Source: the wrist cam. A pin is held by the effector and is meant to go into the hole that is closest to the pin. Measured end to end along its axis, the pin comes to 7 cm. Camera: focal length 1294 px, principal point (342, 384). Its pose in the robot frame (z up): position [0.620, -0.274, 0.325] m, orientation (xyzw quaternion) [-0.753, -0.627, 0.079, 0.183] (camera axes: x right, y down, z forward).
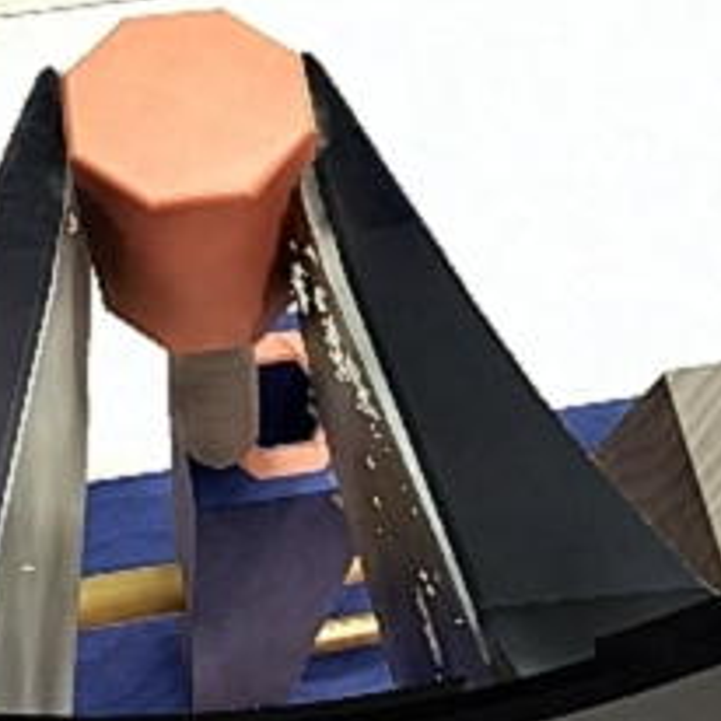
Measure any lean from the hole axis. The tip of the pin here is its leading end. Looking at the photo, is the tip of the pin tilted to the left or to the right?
To the right.

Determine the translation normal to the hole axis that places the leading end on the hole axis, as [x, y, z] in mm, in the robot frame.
[-4.8, 8.5, 0.0]

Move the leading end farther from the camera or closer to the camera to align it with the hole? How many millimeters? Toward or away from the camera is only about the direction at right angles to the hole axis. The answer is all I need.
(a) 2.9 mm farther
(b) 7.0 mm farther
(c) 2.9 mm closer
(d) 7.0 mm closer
b

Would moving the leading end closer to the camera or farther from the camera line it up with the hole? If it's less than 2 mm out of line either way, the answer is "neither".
farther

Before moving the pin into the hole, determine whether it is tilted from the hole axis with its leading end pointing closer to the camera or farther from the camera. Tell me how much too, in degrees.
4 degrees closer

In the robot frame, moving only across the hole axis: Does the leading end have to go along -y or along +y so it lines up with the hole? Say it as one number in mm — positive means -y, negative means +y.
-8.5

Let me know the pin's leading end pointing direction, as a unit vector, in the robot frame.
[0.08, 0.05, -1.00]
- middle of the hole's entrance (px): (277, 403)
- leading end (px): (220, 445)
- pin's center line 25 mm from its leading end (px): (211, 355)
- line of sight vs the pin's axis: 24 degrees
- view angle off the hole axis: 22 degrees
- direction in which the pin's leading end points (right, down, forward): [-0.05, 0.44, 0.90]
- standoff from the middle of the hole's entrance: 0.7 mm
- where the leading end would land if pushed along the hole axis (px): (220, 446)
